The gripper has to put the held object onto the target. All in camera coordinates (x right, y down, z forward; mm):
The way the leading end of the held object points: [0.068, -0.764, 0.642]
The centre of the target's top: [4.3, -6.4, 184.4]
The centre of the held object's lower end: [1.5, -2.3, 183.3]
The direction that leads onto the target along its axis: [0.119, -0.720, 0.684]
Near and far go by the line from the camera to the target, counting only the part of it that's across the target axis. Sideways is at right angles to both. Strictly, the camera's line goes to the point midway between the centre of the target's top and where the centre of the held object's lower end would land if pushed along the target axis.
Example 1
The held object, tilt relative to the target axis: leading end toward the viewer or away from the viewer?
toward
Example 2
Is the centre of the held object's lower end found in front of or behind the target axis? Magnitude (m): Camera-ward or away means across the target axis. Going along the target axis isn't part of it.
behind, 0.0022 m
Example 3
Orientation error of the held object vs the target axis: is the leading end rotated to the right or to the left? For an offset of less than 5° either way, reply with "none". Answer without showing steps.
none
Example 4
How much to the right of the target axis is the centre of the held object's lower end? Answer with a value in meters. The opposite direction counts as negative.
-0.0021
